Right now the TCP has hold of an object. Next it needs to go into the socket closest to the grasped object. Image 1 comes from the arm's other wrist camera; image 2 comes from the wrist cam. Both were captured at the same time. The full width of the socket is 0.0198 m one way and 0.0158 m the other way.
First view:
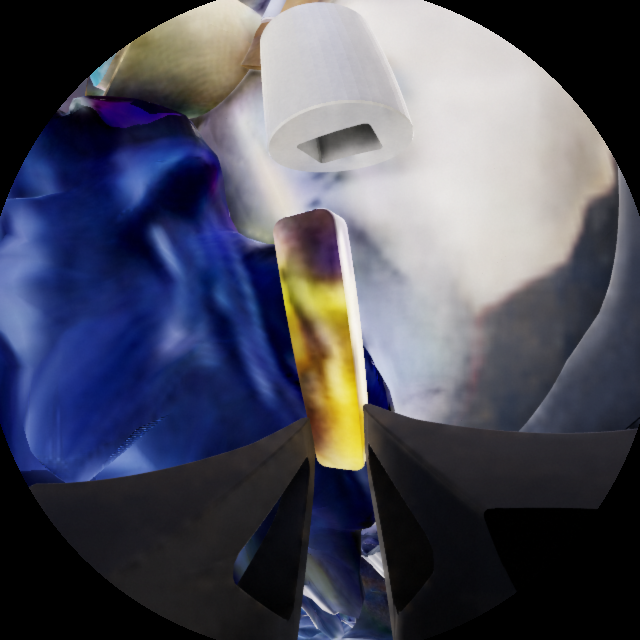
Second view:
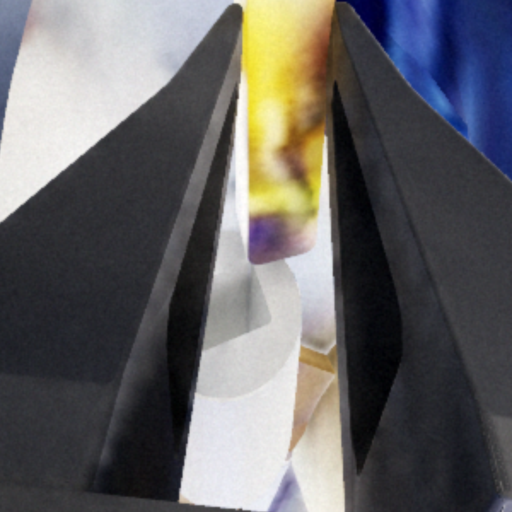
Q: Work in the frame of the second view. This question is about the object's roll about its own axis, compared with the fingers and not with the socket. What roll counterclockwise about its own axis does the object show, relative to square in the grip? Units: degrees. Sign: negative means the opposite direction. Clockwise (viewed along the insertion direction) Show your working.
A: Across its leading end, its midline runs from [244, 241] to [305, 227]
Square in the fingers, that would run from [243, 232] to [306, 236]
So it's rolled about 17° counterclockwise
Answer: 17
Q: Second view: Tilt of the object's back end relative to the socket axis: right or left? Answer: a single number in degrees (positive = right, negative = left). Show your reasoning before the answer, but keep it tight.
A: Leading end at [275, 234]
50 mm back along its center line: [279, 85]
If it were straight, that would be at [284, 82]
The difference has a component of 4.6 px left
At about 4.52 px/mm, that's 4.6 / 4.52 = 1.0 mm
Its back end leans asin(1.0 / 50) = 1° that way, so its leading end points right
Answer: -1
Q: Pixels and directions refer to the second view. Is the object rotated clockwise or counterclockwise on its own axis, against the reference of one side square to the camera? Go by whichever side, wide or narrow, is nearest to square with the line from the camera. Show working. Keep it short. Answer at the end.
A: Across its leading end, its midline runs from [244, 241] to [305, 227]
Square to the camera, that would run from [243, 232] to [306, 236]
So it's rolled about 17° counterclockwise
Answer: counterclockwise
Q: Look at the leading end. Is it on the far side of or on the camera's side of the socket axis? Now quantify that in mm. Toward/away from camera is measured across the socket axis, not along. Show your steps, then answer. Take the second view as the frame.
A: The second view: leading end at [275, 234], socket at [226, 304]
The first view: leading end at [309, 216], socket at [341, 145]
Let g be the gap along the axis, d the offset away from the second view's camera, and s the offset to the right in the second view
s ≈ 11.9 mm
In the second view it looks 13.8 mm out along the axis: 0.49 g + 0.87 d - 0.06 s = 13.8
In the first view it looks 18.4 mm out along the axis: 0.88 g + 0.48 d - 0.04 s = 18.4
Solving: g = 17.8 mm, d = 6.6 mm
Answer: far side, 6.6 mm
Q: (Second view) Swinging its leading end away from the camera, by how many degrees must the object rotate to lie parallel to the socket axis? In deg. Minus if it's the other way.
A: -1
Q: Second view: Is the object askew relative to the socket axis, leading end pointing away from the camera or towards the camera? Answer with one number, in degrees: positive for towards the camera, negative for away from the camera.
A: -1
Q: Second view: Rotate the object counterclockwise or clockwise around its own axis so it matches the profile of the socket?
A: counterclockwise
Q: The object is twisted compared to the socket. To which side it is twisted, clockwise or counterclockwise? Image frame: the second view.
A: Clockwise
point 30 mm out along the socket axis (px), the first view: [358, 250]
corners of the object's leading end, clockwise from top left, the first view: [272, 219], [328, 204], [342, 214], [294, 225]
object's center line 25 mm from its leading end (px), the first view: [322, 301]
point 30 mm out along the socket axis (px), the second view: [227, 225]
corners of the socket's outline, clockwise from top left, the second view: [181, 287], [252, 261], [273, 322], [196, 354]
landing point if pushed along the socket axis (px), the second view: [272, 279]
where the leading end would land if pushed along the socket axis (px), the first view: [301, 161]
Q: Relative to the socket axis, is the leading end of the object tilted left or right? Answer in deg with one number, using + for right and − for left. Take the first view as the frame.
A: -1
